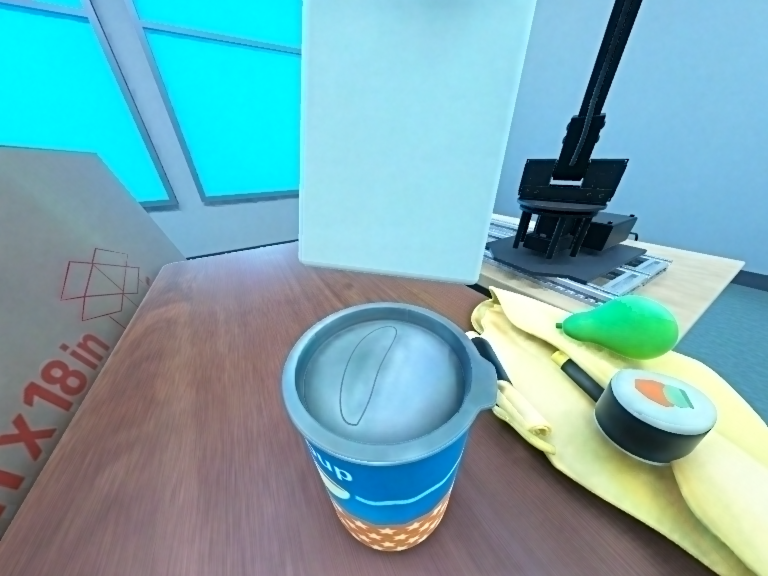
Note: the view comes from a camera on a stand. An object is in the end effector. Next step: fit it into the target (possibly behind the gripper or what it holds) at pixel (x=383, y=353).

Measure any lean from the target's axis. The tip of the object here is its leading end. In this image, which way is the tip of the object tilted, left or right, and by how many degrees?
Left, 7 degrees

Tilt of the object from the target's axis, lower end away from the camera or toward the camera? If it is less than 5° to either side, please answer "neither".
neither

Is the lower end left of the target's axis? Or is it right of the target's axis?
right

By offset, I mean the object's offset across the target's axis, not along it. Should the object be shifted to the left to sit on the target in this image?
Yes

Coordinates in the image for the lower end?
(390, 248)

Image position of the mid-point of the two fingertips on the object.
(399, 21)

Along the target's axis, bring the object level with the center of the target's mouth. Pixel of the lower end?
(391, 354)
